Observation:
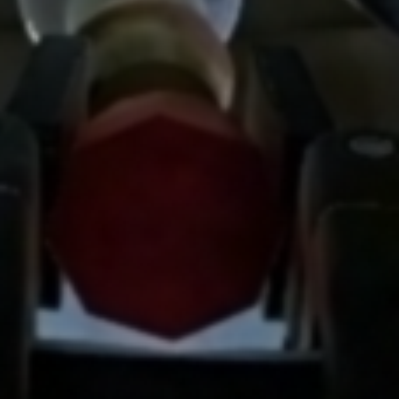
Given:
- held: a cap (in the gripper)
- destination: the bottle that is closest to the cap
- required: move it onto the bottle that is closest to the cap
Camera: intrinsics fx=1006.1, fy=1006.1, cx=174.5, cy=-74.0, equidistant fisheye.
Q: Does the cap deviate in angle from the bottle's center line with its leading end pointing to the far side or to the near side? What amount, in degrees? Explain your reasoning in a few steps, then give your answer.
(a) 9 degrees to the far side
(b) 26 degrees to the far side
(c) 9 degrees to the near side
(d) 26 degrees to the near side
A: If it were straight, the cap would be seen about 25° from end-on
It's seen about 16° from end-on
Its rear end leans 25 - 16 = 9° to the near side, so its leading end points to the far side
=> a
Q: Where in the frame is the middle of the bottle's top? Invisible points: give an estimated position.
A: [154, 126]
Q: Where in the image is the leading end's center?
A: [165, 192]
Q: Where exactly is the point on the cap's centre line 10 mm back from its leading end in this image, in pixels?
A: [166, 218]
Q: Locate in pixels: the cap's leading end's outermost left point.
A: [62, 209]
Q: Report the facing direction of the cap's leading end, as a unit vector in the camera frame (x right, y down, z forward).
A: [-0.02, -0.01, 1.00]
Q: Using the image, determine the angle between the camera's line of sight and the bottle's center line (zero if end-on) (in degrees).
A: 21 degrees
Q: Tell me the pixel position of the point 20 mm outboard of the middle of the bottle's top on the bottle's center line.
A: [165, 186]
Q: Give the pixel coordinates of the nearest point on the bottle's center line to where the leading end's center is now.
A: [166, 189]
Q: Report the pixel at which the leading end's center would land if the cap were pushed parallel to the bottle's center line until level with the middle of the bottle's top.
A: [154, 129]
